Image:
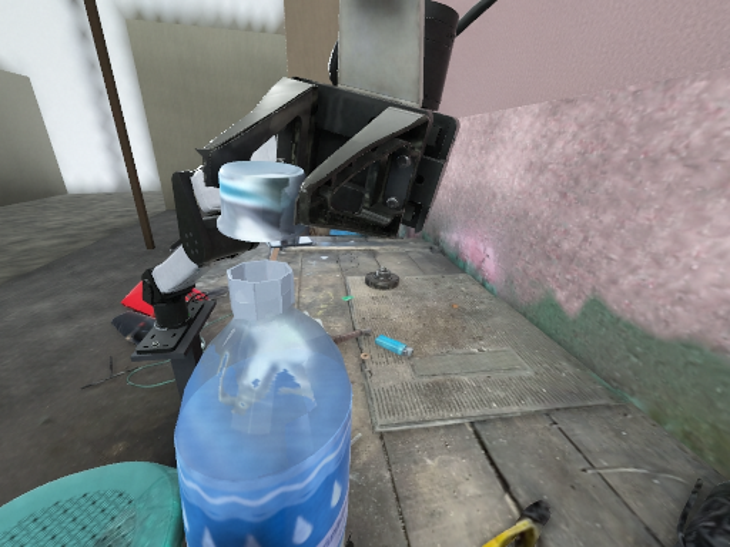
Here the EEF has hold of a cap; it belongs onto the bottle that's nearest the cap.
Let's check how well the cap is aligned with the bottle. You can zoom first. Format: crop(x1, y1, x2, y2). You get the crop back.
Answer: crop(200, 140, 400, 340)
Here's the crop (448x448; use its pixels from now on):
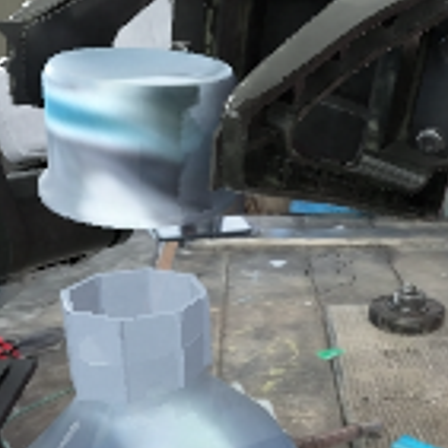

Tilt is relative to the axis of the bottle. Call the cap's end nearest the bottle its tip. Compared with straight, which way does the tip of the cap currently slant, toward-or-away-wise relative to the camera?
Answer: Away from the camera

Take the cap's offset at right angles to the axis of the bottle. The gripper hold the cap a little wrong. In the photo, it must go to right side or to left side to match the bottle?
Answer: Left side

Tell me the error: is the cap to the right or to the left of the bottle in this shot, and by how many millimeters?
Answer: To the right, 3.2 millimeters

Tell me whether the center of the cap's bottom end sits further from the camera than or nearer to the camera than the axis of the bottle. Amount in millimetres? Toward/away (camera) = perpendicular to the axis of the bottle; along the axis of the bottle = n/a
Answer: nearer, 9.1 mm

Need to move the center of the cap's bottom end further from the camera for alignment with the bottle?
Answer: yes

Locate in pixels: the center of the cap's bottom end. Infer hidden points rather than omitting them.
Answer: (142, 188)

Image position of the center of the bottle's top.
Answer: (134, 290)

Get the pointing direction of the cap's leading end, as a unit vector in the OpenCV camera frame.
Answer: [-0.10, 0.87, 0.49]

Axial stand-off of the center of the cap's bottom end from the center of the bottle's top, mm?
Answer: 22.7 mm

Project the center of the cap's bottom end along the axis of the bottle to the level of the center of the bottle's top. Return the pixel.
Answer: (153, 306)

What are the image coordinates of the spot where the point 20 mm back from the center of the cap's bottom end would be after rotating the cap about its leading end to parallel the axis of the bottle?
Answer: (131, 69)
